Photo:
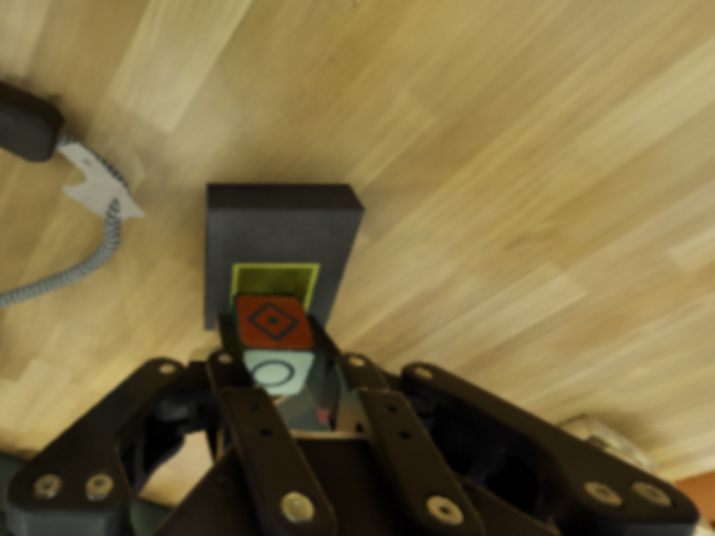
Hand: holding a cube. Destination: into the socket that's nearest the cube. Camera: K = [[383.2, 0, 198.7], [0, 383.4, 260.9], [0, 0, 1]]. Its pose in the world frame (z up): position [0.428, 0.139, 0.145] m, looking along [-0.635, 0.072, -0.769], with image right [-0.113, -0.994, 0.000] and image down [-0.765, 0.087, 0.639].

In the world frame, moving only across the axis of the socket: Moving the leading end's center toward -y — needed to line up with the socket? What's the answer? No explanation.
Yes
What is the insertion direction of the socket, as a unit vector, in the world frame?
[0.00, 0.00, -1.00]
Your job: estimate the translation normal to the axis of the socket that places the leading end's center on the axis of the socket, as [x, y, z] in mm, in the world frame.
[6.6, -5.7, 0.0]
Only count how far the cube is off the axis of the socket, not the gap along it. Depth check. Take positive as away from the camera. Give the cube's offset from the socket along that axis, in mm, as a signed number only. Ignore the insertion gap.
+6
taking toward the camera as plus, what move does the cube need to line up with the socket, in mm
+6 mm
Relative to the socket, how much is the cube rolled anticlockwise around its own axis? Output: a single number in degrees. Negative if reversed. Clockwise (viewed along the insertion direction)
-4
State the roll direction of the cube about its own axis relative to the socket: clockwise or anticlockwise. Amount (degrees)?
4° clockwise
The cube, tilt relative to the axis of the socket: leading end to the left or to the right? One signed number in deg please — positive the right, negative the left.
-1
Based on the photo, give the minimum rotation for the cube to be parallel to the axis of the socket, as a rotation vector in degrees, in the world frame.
[-1, -1, 0]
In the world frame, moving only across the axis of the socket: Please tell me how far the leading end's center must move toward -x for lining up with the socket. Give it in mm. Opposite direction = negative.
-7
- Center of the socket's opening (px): (271, 294)
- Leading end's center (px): (261, 318)
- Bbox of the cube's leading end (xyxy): [224, 293, 300, 341]
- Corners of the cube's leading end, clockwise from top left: (233, 293), (300, 296), (285, 341), (224, 338)
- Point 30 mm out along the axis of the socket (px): (282, 348)
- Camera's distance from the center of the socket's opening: 17.7 cm
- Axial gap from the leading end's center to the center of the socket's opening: 8 mm
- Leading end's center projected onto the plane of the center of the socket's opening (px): (258, 305)
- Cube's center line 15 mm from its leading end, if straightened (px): (265, 345)
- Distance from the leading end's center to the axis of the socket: 9 mm
